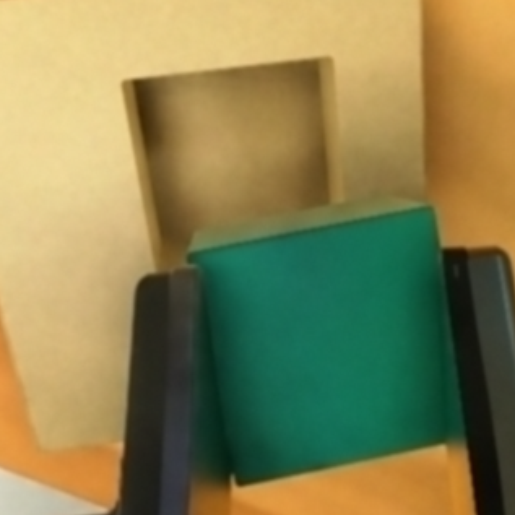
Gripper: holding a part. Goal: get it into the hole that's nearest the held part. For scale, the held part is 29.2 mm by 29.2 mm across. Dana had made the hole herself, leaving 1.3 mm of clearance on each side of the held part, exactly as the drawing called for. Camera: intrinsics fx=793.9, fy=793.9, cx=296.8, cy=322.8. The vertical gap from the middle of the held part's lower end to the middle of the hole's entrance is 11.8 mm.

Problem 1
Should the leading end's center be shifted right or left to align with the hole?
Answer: Left

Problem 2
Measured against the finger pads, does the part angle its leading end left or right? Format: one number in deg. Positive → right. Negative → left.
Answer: -9

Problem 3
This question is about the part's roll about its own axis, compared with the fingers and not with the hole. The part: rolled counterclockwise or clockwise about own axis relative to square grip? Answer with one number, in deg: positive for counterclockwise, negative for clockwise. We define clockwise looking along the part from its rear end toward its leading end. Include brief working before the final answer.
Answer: Across its leading end, its midline runs from [213, 325] to [399, 287]
Square in the fingers, that would run from [212, 317] to [400, 296]
So it's rolled about 5° counterclockwise
Answer: +5

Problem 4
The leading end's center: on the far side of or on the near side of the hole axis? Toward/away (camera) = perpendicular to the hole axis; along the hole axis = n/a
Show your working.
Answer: Leading end at [307, 306], hole at [241, 172]
Gap along the axis ≈ 11.8 mm
Pushed straight in, it lands at [298, 278]
Its miss has a component of 117.2 px to the far side
Scale that way ≈ 5.93 px/mm
Offset = 117.2 / 5.93 = 19.8 mm
Answer: Far side

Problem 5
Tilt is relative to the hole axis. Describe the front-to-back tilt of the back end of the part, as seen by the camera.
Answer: Leaning toward the camera

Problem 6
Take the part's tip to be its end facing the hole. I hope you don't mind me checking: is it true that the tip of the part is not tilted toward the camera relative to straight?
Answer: Yes

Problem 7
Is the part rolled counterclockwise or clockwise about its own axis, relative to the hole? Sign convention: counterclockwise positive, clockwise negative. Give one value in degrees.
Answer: +4

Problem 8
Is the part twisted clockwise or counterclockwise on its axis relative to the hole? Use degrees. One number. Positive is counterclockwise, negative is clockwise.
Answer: +4
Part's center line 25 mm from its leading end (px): [328, 343]
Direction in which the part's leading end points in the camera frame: [-0.09, -0.20, 0.98]
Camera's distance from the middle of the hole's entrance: 12.7 cm
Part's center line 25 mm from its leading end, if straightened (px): [332, 384]
